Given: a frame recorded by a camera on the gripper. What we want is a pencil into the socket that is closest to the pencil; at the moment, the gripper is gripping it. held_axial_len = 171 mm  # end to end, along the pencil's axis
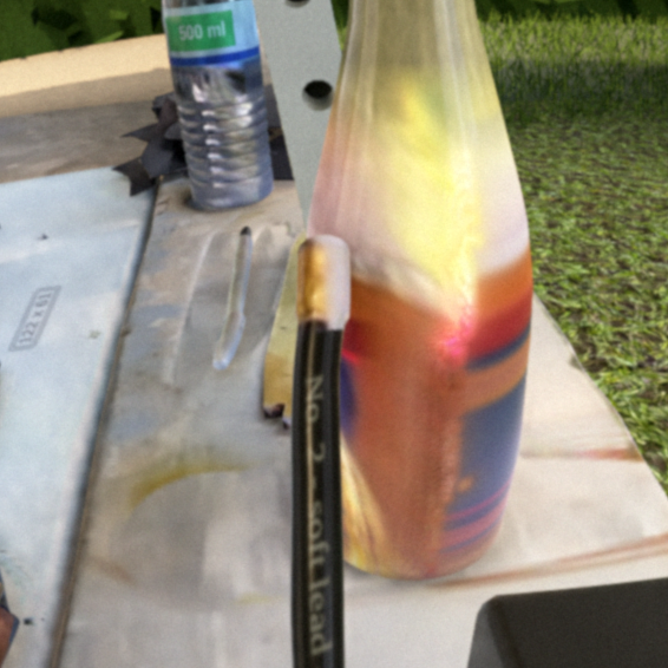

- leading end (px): (323, 248)
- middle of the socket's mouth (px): (318, 95)
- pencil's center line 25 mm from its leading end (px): (325, 343)
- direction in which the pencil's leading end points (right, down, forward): [0.03, -0.87, 0.50]
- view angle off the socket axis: 12°
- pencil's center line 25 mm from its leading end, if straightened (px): (324, 300)
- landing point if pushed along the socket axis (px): (318, 96)
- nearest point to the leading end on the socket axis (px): (323, 247)
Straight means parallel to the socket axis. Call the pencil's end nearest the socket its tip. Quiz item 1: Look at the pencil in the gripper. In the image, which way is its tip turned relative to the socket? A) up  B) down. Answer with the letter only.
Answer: A
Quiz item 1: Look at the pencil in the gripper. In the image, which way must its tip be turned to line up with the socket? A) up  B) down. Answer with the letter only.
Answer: B
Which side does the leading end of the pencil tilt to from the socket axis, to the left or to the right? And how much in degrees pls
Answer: left, 2°
